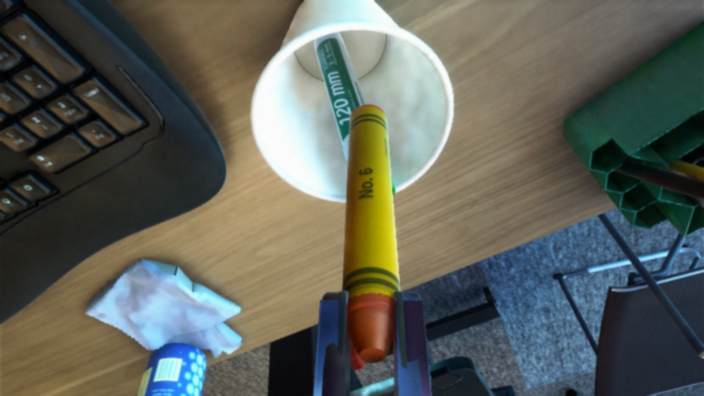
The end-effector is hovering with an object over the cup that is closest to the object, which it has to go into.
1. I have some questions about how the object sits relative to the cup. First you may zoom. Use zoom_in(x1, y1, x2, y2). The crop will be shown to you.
zoom_in(200, 0, 560, 360)
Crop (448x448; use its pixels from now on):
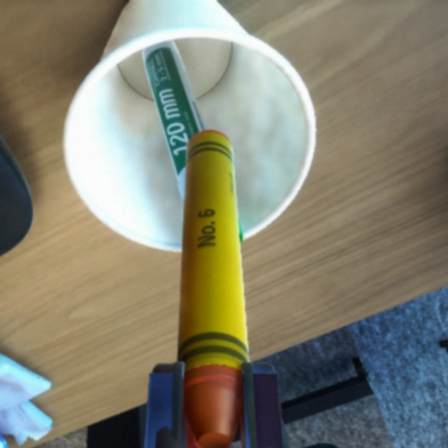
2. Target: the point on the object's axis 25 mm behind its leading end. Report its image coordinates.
x=209, y=189
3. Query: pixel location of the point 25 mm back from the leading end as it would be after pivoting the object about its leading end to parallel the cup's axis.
x=217, y=189
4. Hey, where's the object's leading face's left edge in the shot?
x=186, y=152
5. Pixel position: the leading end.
x=209, y=149
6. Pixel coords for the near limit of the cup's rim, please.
x=170, y=39
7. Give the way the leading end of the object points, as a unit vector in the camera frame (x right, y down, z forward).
[0.02, -0.63, 0.77]
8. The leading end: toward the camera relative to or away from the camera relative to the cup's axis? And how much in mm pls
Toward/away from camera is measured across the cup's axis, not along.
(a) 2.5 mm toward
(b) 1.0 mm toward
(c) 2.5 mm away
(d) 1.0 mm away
a
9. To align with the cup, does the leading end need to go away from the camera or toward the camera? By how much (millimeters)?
2.5 mm away
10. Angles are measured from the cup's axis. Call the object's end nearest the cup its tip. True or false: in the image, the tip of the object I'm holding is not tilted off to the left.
True
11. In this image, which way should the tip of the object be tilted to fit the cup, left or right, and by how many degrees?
Left, 5 degrees
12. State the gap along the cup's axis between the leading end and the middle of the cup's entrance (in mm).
2.8
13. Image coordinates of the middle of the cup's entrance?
x=192, y=154
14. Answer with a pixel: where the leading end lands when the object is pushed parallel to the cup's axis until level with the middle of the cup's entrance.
x=208, y=145
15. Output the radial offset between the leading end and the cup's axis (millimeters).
6.5
